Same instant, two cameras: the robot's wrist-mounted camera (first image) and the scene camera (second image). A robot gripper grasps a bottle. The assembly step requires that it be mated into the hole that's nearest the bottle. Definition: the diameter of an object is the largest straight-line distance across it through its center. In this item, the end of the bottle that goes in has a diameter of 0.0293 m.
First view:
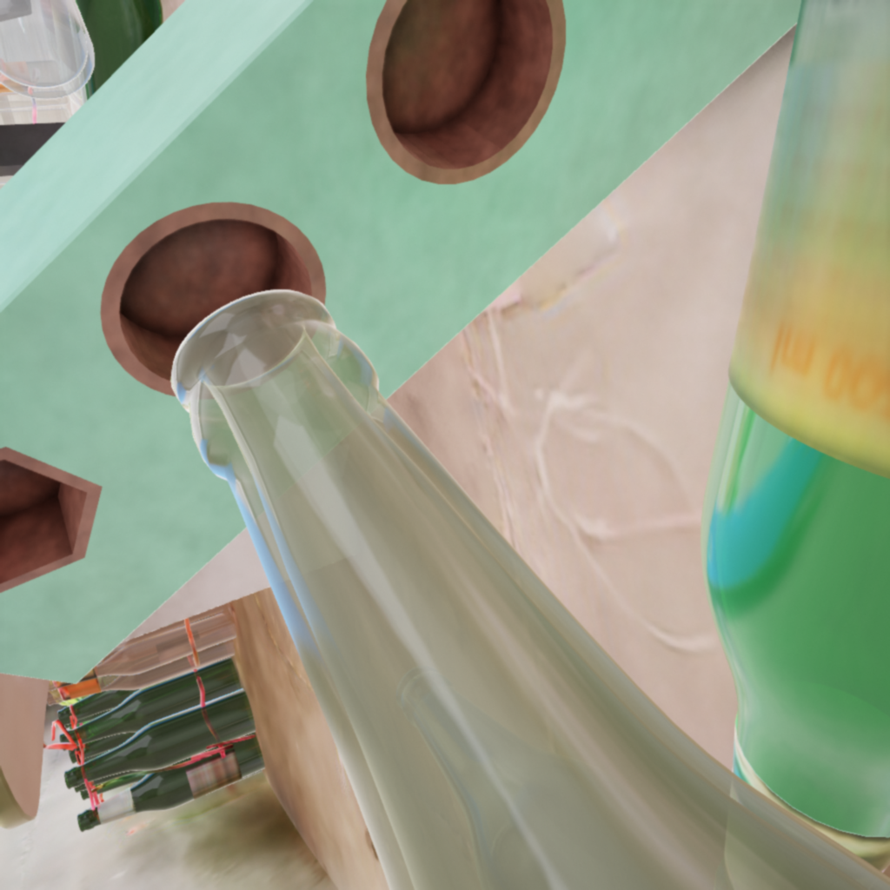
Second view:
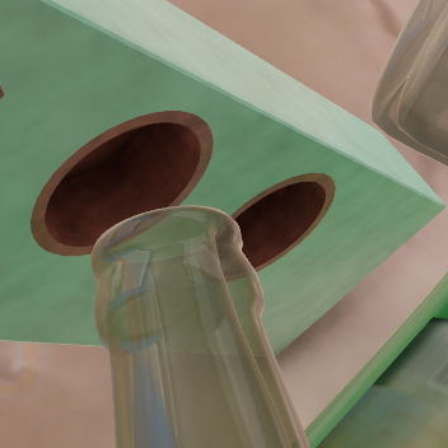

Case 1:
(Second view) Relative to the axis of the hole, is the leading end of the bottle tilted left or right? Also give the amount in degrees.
right, 20°
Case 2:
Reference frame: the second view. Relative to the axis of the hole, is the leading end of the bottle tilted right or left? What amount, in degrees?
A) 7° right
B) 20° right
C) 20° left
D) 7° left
B
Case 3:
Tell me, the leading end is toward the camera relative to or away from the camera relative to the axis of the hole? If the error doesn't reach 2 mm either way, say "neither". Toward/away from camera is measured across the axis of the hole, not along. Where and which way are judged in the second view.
neither
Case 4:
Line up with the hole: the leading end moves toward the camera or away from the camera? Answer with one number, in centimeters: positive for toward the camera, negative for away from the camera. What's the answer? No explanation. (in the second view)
+0.06
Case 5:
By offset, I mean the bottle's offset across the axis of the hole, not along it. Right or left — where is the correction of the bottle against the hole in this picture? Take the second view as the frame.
Left
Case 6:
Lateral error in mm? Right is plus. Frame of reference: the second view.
0.8 mm
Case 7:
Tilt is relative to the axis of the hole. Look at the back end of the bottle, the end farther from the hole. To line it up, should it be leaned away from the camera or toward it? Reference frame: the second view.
Toward it
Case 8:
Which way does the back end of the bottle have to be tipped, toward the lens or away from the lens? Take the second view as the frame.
Toward the lens
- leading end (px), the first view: (247, 344)
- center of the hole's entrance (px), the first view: (222, 309)
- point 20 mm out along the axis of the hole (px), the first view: (262, 376)
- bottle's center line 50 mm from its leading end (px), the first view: (414, 610)
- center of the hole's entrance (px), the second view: (125, 187)
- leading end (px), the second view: (162, 236)
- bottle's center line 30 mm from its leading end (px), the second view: (199, 400)
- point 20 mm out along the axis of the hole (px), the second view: (180, 270)
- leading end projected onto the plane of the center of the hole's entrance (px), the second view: (129, 186)
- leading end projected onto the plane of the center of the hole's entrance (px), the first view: (223, 304)
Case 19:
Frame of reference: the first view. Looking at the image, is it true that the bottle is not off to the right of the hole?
No
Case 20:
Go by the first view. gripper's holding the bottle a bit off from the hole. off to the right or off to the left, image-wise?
to the right
